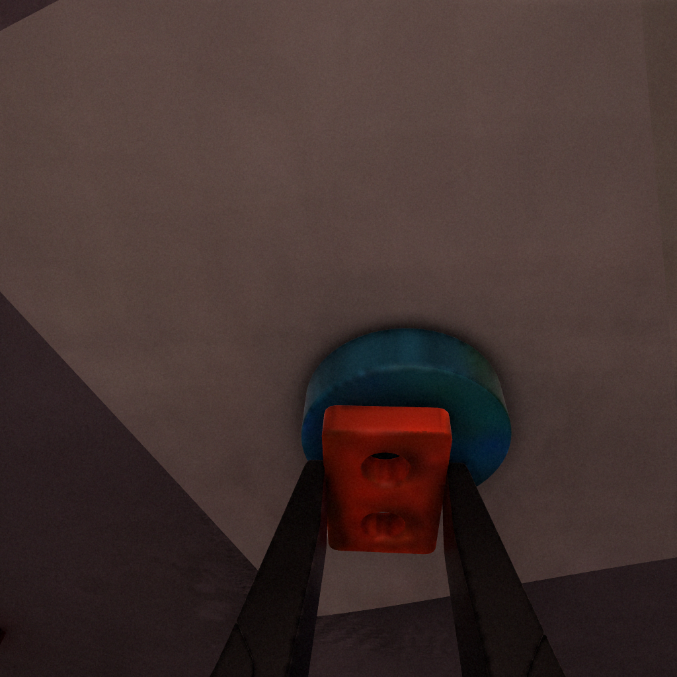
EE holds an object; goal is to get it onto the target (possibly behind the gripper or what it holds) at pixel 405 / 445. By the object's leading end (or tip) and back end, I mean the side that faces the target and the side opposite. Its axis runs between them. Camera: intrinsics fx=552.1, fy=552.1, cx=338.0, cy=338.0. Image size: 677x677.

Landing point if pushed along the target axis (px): (382, 437)
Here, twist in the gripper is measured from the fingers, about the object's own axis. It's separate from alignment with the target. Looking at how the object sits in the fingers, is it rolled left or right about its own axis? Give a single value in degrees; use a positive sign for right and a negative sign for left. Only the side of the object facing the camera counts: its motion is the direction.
1
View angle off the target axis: 49°
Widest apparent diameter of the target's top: 212 px
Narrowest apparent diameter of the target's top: 140 px
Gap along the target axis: 10.8 mm
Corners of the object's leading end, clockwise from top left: (323, 403), (450, 406), (432, 529), (330, 525)
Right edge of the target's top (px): (512, 442)
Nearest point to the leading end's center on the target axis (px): (407, 480)
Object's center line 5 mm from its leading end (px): (383, 490)
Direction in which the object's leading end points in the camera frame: [0.06, -0.62, 0.79]
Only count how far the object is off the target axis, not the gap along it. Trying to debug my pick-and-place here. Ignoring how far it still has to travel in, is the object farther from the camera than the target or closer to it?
Closer
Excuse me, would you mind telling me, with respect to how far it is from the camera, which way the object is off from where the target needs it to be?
Too near the camera
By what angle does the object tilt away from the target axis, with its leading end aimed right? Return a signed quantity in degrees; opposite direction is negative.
1
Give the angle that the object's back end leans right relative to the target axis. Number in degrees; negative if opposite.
-1
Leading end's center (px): (383, 472)
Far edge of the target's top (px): (406, 508)
